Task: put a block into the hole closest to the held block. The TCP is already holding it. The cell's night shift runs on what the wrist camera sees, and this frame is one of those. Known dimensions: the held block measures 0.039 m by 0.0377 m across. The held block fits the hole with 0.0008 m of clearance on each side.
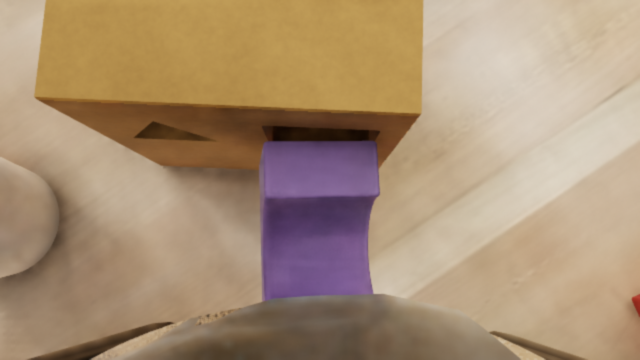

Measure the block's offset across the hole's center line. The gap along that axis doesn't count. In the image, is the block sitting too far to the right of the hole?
No
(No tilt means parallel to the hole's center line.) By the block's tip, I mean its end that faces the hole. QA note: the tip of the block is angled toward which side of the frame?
Left
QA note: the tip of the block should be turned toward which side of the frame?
Right
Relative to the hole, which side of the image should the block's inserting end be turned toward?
Right
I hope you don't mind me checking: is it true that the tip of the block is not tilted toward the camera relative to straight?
Yes
